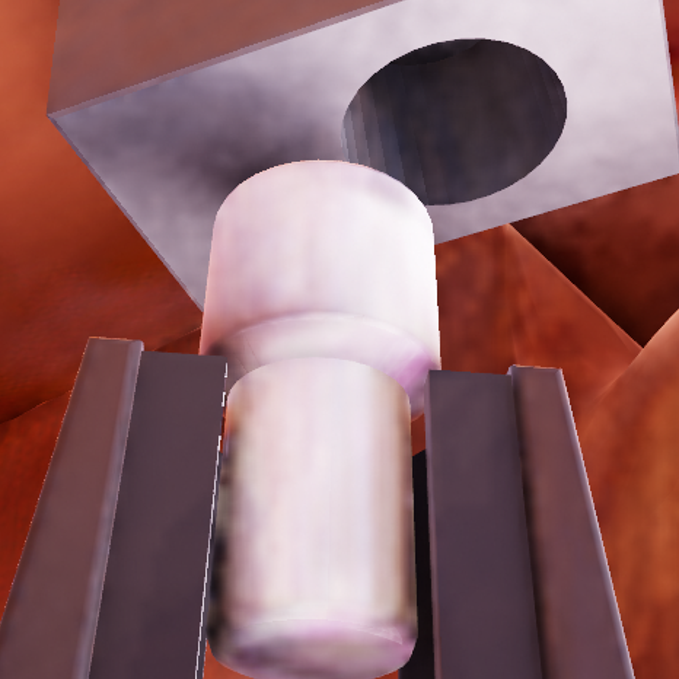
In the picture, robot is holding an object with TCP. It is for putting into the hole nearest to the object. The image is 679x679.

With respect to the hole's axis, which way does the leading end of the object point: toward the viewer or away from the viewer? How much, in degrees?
0 degrees
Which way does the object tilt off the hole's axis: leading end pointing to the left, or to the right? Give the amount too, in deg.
6 degrees right
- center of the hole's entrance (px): [454, 128]
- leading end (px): [323, 231]
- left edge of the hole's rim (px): [341, 149]
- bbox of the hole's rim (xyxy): [341, 38, 567, 204]
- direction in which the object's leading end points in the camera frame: [0.01, -0.77, 0.64]
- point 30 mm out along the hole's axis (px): [504, 334]
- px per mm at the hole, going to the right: 8.4
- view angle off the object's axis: 50 degrees
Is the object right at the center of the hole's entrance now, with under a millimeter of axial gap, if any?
no
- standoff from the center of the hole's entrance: 14 mm
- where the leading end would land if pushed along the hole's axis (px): [313, 145]
